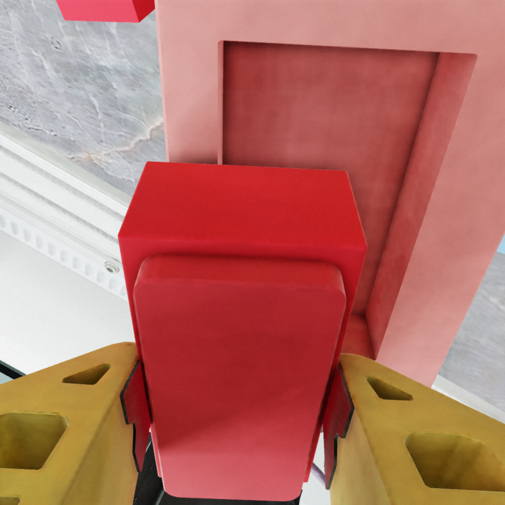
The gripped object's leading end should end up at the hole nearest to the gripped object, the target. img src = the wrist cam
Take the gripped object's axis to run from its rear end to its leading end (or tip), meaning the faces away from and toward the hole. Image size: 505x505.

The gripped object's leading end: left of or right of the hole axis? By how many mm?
left, 15.1 mm
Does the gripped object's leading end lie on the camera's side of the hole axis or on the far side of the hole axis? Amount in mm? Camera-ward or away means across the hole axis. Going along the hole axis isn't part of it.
far side, 12.5 mm
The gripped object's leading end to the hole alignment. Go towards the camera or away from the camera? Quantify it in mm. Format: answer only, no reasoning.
towards, 12.5 mm
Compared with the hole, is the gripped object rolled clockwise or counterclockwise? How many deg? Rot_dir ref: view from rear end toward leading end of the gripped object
0°
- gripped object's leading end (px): (240, 308)
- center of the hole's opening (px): (316, 240)
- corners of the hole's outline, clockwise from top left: (217, 40), (478, 53), (375, 360), (217, 354)
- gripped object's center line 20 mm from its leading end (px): (236, 395)
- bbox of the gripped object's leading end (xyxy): [145, 160, 347, 403]
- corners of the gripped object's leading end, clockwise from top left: (145, 160), (347, 170), (302, 403), (171, 398)
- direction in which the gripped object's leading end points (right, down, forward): [0.02, -0.63, 0.77]
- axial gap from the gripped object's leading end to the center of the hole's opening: 4.6 mm
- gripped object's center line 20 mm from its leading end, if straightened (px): (237, 395)
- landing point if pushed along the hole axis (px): (241, 292)
